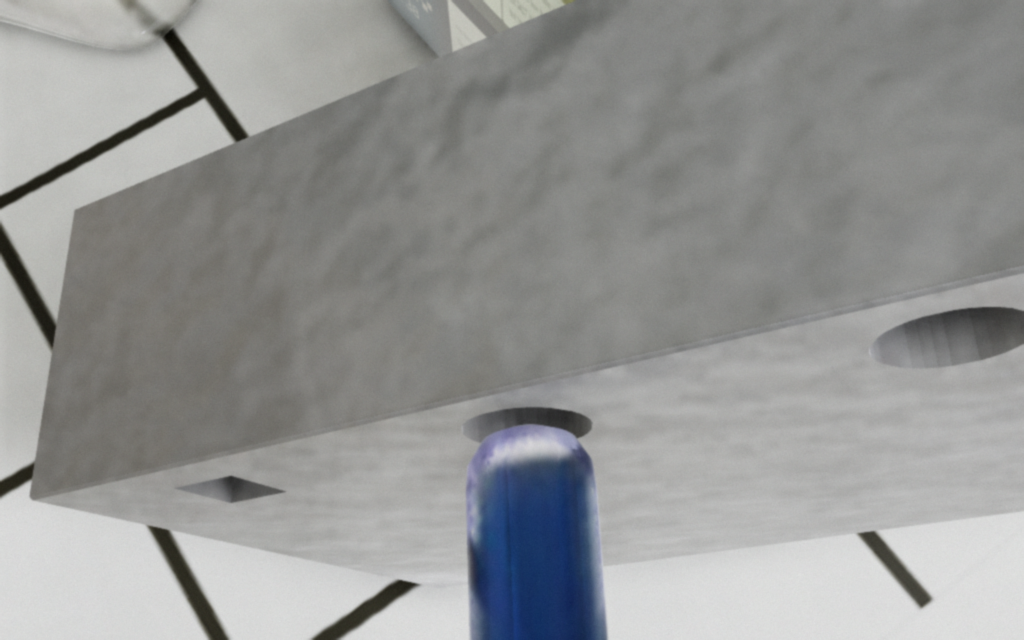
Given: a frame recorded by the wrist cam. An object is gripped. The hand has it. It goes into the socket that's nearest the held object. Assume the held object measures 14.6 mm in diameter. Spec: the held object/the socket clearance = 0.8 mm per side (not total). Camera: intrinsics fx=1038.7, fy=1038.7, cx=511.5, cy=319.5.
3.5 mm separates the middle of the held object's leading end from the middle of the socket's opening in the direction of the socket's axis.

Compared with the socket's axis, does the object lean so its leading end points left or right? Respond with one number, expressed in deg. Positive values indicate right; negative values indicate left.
-1
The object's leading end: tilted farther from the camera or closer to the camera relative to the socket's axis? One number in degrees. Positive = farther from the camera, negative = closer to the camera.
4
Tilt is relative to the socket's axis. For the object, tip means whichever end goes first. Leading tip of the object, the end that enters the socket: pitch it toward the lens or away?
Toward the lens
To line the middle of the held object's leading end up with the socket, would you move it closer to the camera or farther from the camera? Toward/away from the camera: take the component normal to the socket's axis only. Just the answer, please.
Farther
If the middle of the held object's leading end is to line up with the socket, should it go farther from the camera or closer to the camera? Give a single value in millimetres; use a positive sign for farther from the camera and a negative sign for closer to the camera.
9.2
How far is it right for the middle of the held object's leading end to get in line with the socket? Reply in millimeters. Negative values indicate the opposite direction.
-0.1
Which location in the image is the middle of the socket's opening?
(527, 428)
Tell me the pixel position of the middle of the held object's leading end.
(528, 433)
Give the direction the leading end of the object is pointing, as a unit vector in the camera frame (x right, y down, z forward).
[-0.04, -0.89, 0.46]
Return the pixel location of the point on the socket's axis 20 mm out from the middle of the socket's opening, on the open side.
(533, 594)
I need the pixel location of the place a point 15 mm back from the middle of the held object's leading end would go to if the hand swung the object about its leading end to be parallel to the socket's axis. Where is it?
(533, 566)
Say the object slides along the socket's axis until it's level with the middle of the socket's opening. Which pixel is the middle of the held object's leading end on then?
(527, 404)
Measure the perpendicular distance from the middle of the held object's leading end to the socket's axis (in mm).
9.2
